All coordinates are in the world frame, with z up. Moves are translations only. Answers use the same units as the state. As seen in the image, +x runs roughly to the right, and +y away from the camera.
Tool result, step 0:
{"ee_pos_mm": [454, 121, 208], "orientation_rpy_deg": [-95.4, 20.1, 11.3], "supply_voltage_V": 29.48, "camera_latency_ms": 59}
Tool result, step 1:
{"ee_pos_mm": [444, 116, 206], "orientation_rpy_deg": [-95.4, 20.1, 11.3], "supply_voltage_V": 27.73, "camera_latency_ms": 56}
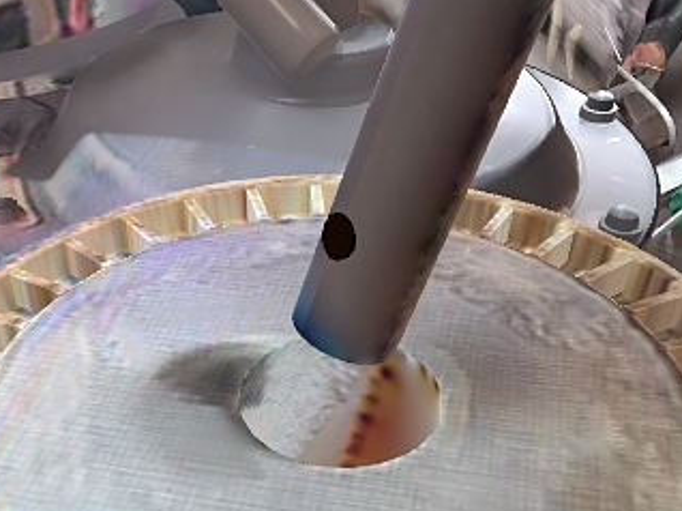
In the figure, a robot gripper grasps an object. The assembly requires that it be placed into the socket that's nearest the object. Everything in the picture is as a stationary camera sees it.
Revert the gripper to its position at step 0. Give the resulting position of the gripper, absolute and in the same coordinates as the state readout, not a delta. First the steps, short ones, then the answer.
Now at [444, 116, 206]
Move by [10, 5, 2]
x: 444 + 10 = 454
y: 116 + 5 = 121
z: 206 + 2 = 208
Answer: [454, 121, 208]
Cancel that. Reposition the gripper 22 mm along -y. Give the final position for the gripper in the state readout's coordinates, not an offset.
[444, 94, 206]
